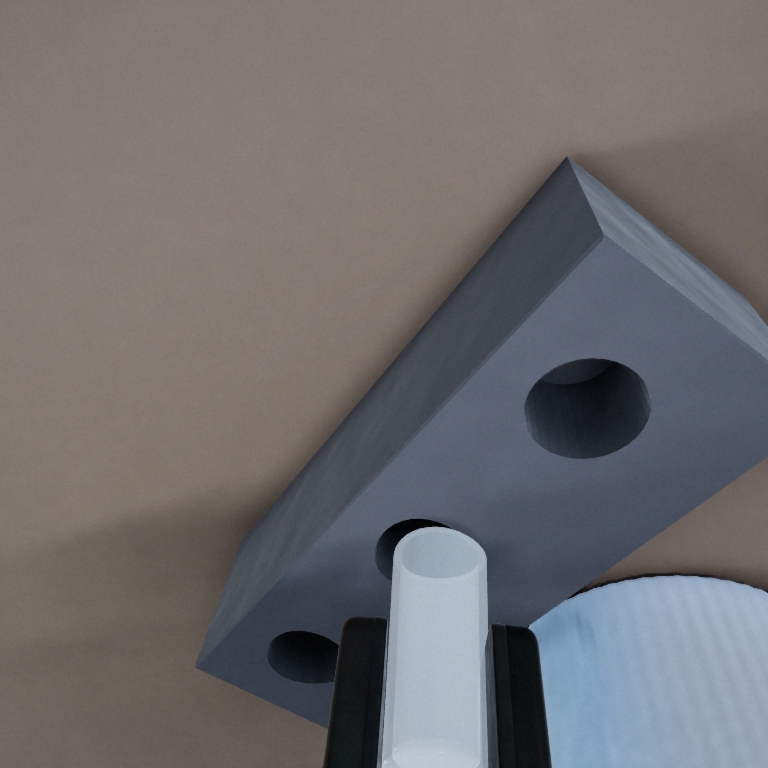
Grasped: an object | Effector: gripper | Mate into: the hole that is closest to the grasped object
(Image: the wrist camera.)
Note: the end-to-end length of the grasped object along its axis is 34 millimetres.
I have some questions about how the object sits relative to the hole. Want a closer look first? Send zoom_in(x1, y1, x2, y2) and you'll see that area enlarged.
zoom_in(260, 388, 640, 768)
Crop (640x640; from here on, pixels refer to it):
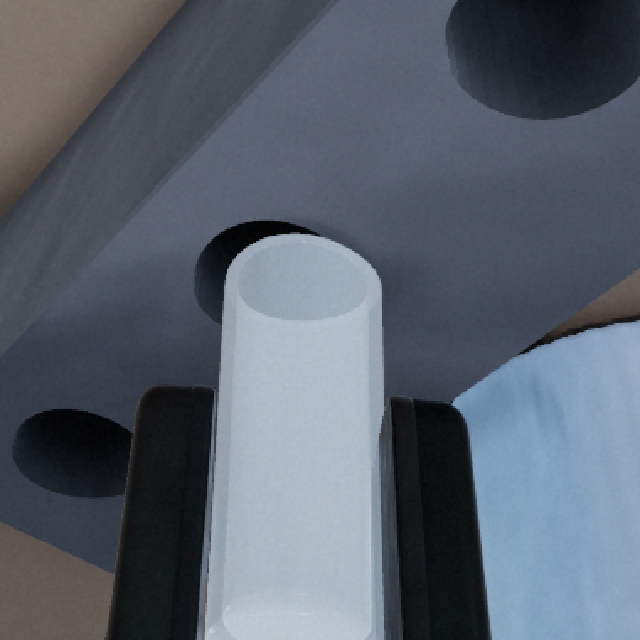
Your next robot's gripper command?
Tilt the object's tail end 7 degrees nearer to the camera, pivoting on its leading end. Move the object 3 mm to the left and 3 mm further from the camera. Then guide it straight in.
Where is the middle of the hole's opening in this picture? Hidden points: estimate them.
(275, 283)
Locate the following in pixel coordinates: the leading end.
(301, 283)
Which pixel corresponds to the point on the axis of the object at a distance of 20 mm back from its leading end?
(297, 474)
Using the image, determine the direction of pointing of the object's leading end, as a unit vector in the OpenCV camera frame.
[0.08, -0.64, 0.76]
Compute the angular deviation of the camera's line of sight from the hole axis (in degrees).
48 degrees
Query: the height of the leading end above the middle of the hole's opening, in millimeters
2 mm
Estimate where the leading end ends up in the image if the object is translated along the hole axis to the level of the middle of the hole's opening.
(301, 268)
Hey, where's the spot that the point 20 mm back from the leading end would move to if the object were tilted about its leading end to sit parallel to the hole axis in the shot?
(293, 459)
